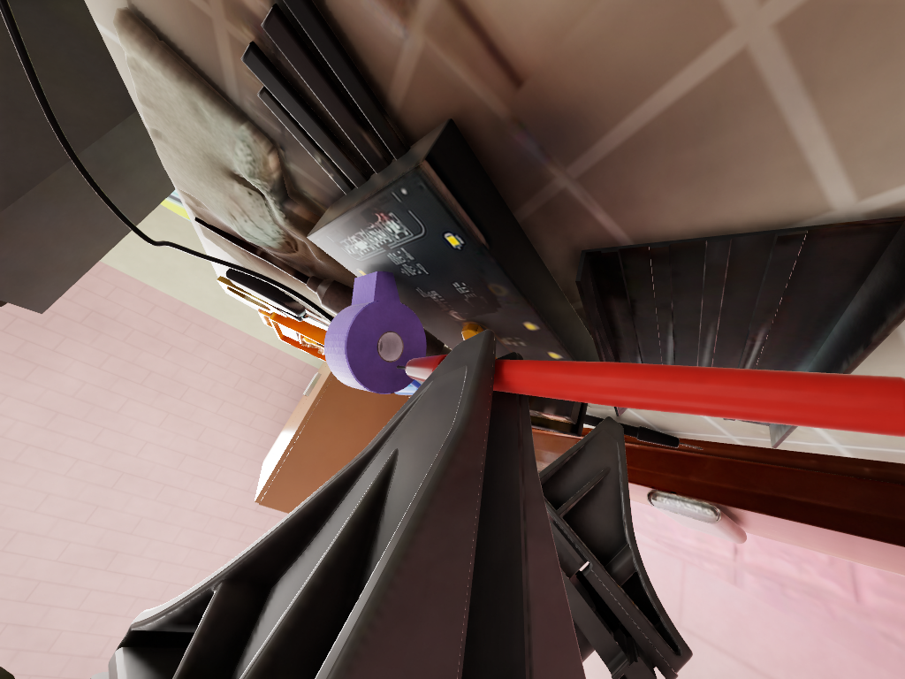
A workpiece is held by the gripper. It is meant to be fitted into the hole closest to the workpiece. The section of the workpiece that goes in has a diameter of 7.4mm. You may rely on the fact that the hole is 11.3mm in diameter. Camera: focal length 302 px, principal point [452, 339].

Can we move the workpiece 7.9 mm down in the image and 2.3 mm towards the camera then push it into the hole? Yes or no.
No. That move goes the wrong way. Tilt the workpiece's tail end 8 degrees away from the camera, pivoting on its leading end. Move the workpiece 7.9 mm up in the image and 2.3 mm towards the camera. Then push it straight in.
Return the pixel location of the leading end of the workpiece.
[396, 367]
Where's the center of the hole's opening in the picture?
[390, 346]
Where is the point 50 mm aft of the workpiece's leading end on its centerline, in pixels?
[482, 373]
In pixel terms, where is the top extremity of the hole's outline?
[392, 332]
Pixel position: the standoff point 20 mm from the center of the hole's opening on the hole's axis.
[423, 347]
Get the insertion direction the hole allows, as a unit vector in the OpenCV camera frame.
[-0.71, 0.00, 0.71]
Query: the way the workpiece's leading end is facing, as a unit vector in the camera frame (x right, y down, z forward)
[-0.60, 0.04, 0.80]
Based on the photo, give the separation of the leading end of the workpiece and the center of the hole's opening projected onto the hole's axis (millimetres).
1.8 mm
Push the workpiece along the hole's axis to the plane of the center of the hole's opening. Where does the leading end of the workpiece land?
[394, 366]
